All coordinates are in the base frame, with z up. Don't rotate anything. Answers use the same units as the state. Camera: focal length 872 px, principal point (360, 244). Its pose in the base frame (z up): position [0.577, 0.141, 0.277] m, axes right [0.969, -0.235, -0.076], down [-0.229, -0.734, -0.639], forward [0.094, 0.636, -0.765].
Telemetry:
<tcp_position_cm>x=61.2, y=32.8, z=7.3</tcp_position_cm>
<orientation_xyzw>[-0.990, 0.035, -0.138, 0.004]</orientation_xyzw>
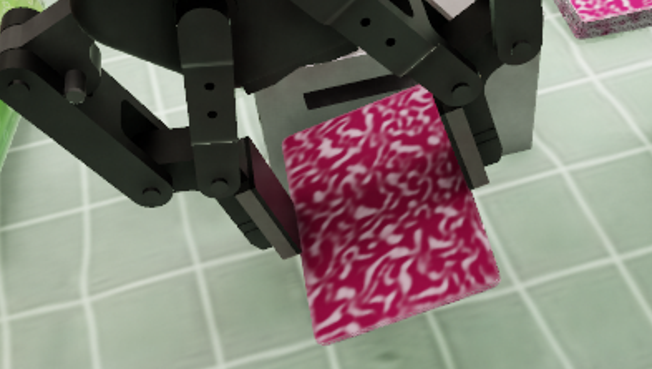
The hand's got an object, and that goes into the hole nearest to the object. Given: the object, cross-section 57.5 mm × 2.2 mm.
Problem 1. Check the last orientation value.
[-0.990, 0.035, -0.138, 0.004]
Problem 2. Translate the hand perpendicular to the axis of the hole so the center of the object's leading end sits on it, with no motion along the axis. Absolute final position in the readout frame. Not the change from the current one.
x=62.7, y=32.8, z=7.1
